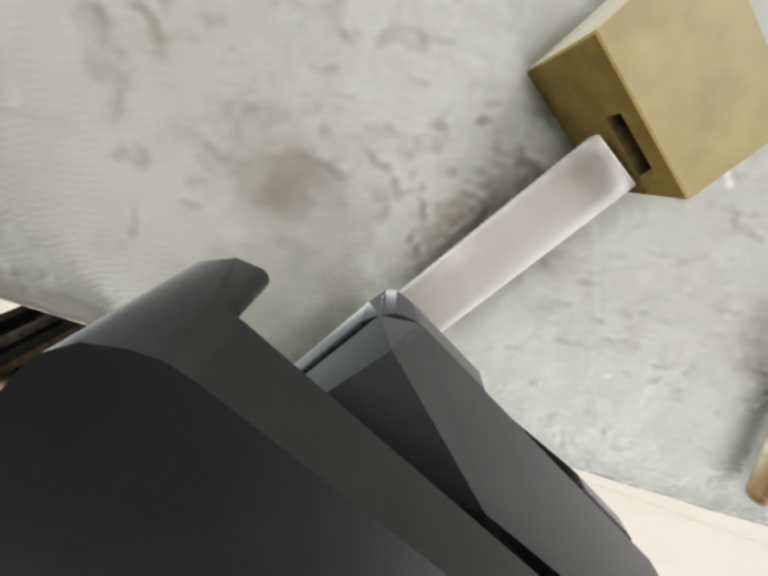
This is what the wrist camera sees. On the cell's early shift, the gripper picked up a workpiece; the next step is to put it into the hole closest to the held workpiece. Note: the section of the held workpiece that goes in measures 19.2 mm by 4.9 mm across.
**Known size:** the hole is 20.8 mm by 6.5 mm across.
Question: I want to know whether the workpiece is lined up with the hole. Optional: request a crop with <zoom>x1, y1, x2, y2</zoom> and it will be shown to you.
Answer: <zoom>370, 70, 660, 360</zoom>
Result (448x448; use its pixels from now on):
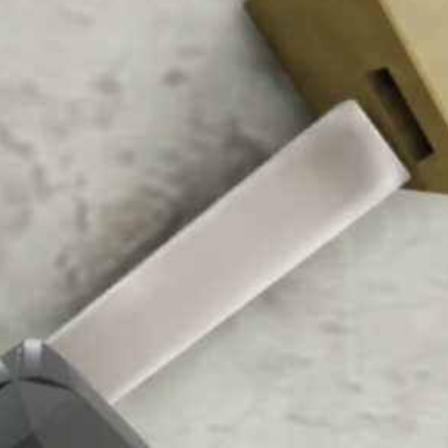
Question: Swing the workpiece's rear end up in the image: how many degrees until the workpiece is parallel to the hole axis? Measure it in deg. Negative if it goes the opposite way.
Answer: 0
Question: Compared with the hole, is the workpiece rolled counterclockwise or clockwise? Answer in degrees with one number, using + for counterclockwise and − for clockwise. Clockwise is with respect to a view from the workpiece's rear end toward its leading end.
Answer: 8
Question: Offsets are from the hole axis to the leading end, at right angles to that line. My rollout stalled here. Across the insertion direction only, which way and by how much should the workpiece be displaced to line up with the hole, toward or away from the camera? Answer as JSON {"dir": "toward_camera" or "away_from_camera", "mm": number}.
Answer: {"dir": "toward_camera", "mm": 8.0}
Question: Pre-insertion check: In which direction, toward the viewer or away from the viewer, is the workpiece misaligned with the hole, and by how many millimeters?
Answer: Away from the viewer, 8.0 mm
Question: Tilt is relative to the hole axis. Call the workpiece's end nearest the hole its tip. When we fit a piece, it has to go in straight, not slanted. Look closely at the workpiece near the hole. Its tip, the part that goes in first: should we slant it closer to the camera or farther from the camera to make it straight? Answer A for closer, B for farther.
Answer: B
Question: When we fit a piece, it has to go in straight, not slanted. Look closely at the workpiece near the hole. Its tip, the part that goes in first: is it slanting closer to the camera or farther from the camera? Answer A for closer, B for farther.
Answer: A
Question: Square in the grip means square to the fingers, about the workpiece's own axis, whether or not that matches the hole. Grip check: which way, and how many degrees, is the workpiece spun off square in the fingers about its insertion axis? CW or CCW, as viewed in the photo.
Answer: CCW 8°
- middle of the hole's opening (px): (403, 119)
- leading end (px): (377, 138)
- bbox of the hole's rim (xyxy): [363, 67, 443, 167]
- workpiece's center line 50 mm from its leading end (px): (164, 305)
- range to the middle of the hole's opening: 12.3 cm
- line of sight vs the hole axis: 64°
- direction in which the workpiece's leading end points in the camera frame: [0.73, -0.62, -0.28]
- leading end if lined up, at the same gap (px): (396, 124)
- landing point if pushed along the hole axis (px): (384, 133)
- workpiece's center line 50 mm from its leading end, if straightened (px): (164, 304)
